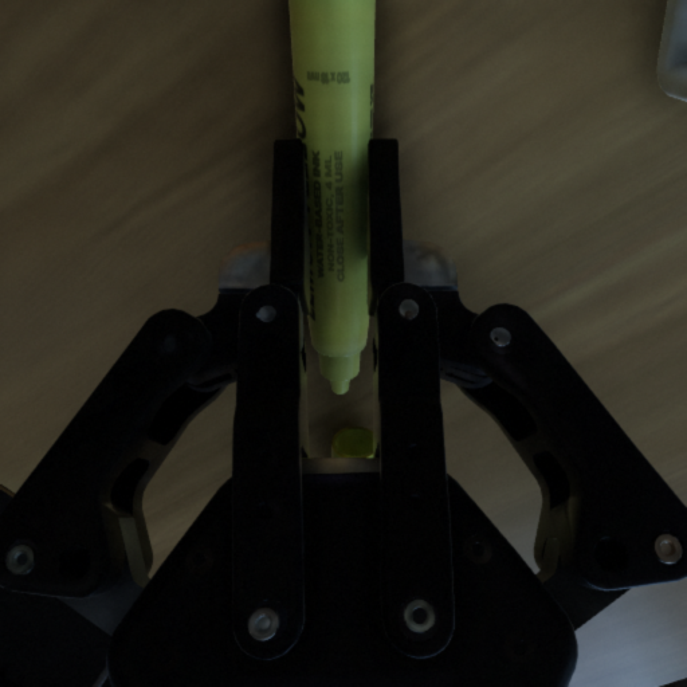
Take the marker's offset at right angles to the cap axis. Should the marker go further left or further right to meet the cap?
right
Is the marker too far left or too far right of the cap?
left
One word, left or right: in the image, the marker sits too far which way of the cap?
left
